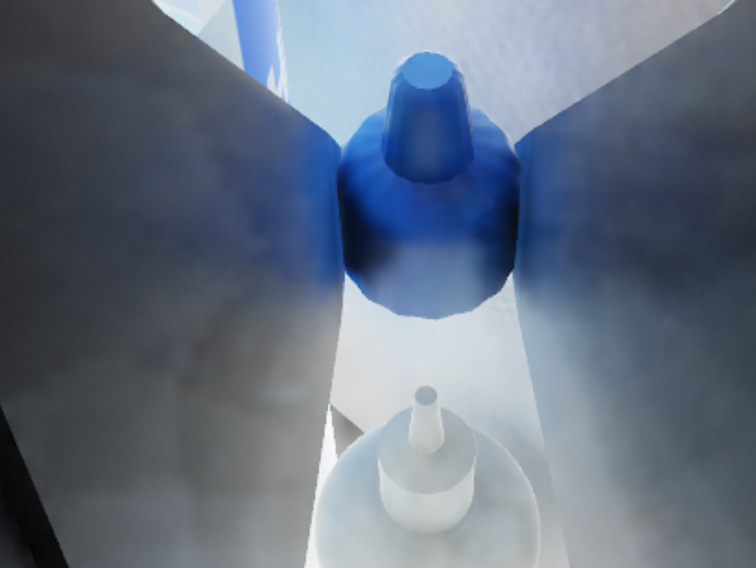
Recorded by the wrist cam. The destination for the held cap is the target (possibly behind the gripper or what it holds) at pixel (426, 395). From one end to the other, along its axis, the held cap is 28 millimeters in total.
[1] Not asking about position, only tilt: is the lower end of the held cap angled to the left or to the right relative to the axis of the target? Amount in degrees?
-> 0 degrees
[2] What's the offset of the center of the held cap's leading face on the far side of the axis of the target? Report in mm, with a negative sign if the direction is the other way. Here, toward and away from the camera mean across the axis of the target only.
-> 0.2
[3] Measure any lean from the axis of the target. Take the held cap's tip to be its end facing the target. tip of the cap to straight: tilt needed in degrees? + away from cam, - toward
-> -9°
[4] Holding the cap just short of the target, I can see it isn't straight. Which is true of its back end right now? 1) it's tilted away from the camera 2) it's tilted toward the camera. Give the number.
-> 2
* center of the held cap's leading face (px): (429, 238)
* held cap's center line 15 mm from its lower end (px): (428, 157)
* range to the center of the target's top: 13.5 cm
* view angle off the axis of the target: 32 degrees
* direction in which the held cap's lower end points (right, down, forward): [0.04, 0.60, 0.80]
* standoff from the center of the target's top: 31.9 mm
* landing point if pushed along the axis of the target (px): (429, 393)
